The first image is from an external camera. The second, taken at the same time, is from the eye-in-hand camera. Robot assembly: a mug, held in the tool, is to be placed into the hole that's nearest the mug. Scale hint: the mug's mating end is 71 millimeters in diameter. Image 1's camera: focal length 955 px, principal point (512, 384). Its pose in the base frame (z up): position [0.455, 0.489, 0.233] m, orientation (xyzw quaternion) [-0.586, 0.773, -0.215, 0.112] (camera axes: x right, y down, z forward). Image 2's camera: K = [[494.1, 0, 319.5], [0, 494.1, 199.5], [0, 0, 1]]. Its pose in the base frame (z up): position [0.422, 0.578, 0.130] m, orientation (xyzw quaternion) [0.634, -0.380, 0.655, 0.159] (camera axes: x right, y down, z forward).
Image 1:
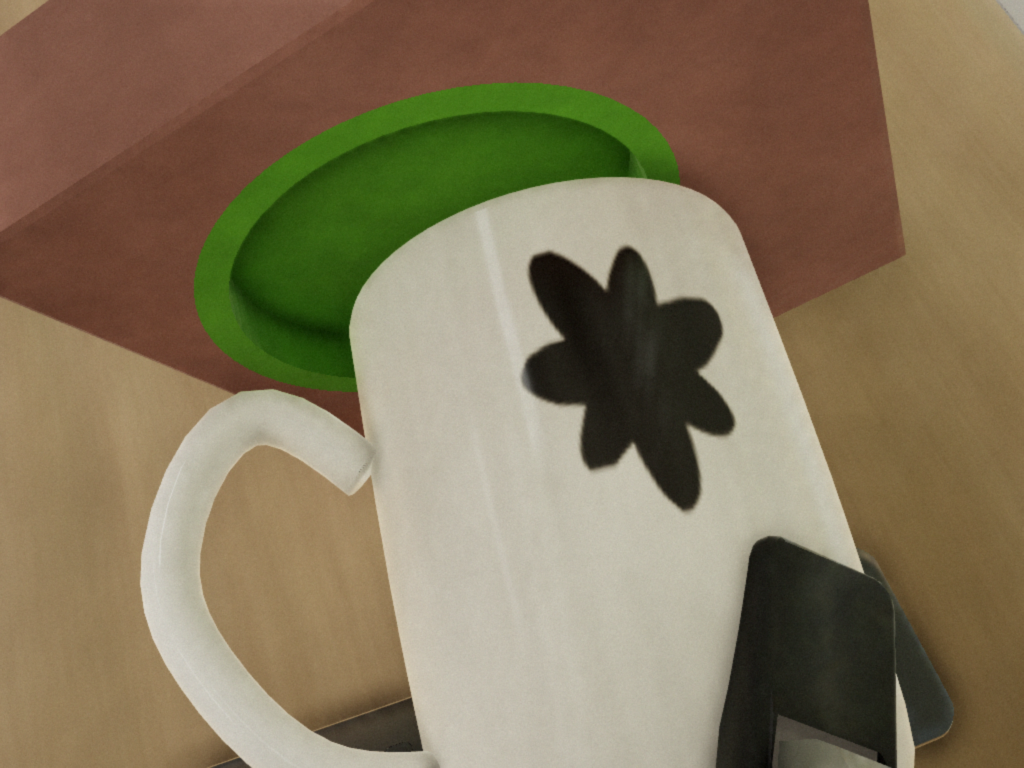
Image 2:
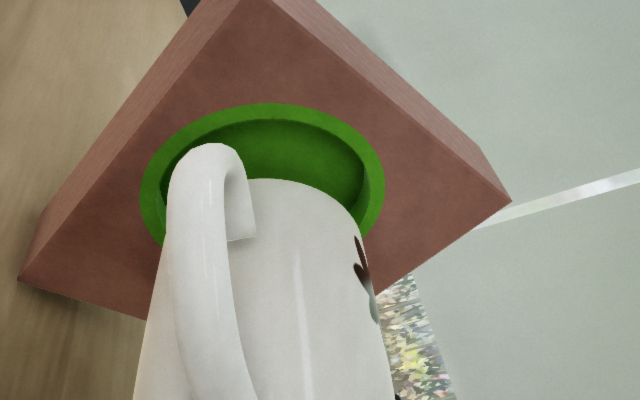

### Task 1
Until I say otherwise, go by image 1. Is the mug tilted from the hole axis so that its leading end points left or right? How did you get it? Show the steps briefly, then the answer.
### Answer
Leading end at (546, 299)
50 mm back along its center line: (617, 568)
If it were straight, that would be at (642, 560)
The difference has a component of 26.8 px left
At about 6.35 px/mm, that's 26.8 / 6.35 = 4.2 mm
Its tail end leans asin(4.2 / 50) = 5° that way, so its leading end points right
Answer: Right
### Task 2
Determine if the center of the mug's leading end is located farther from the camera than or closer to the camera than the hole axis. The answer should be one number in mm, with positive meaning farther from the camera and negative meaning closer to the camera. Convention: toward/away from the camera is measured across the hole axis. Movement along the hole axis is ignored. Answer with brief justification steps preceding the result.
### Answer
Image 1: leading end at (546, 299), hole at (448, 267)
Image 2: leading end at (265, 253), hole at (267, 206)
Let g be the gap along the axis, d the offset away from image 1's camera, and s the offset to the right in image 1
s ≈ 14.4 mm
In image 1 it looks 10.6 mm out along the axis: 0.84 g + 0.54 d - 0.03 s = 10.6
In image 2 it looks -2.5 mm across the axis (right is positive): -0.86 d + 0.51 s = -2.5
Solving: g = 5.8 mm, d = 11.4 mm
Answer: 11.4
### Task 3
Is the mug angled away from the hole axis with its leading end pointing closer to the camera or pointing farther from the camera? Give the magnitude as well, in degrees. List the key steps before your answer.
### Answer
Leading end at (546, 299)
50 mm back along its center line: (617, 568)
If it were straight, that would be at (642, 560)
The difference has a component of 1.0 px farther from the camera
At about 1.45 px/mm, that's 1.0 / 1.45 = 0.7 mm
Its tail end leans asin(0.7 / 50) = 1° that way, so its leading end points closer to the camera
Answer: 1° closer
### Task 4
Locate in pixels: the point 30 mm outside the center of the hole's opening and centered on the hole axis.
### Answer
(498, 420)
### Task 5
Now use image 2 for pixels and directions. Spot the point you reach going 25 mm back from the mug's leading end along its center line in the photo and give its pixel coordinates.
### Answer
(265, 309)
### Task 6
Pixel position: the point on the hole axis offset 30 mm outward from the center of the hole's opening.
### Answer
(274, 275)
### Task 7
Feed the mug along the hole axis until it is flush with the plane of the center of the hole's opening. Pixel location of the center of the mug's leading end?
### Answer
(263, 241)
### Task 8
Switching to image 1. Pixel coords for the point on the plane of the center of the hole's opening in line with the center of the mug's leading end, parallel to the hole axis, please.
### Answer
(536, 273)
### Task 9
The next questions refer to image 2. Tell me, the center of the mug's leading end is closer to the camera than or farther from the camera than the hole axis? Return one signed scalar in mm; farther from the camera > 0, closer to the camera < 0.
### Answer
18.1
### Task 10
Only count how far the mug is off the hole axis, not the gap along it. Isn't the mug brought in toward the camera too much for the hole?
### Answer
No
